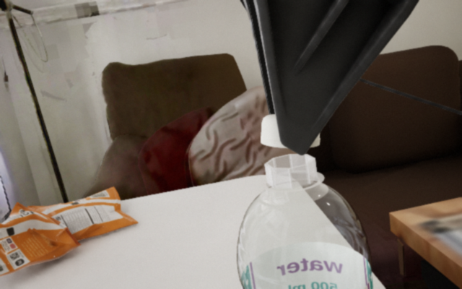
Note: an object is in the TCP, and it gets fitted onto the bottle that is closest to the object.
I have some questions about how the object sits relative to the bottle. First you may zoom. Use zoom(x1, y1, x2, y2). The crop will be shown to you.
zoom(240, 90, 340, 190)
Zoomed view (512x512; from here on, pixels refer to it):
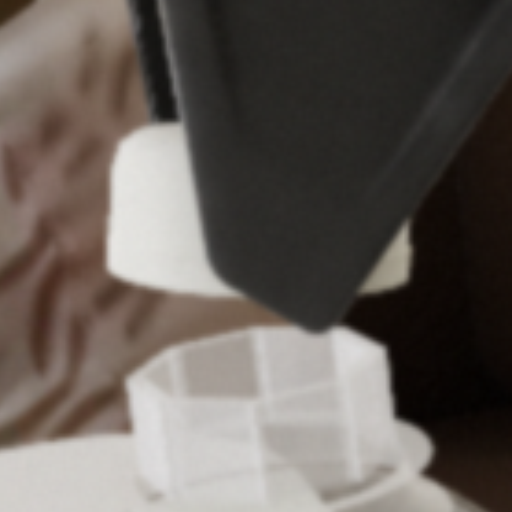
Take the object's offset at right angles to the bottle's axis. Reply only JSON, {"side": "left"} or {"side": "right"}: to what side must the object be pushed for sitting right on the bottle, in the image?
{"side": "left"}
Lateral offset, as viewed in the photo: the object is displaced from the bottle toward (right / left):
Right
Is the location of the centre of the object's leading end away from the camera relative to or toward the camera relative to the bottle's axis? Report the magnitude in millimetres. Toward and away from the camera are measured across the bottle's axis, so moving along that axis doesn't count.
away, 13.2 mm
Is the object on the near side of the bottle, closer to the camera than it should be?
No
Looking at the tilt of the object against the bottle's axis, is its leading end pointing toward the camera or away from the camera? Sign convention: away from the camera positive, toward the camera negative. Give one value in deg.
-4.4
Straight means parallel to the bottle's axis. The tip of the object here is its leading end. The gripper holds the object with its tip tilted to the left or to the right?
The tip is tilted to the left.
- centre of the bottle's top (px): [254, 363]
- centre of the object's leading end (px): [256, 269]
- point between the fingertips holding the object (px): [238, 273]
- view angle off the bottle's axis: 73.1 degrees
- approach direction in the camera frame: [0.16, 0.96, 0.24]
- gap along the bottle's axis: 5.2 mm
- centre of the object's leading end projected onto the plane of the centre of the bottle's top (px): [263, 321]
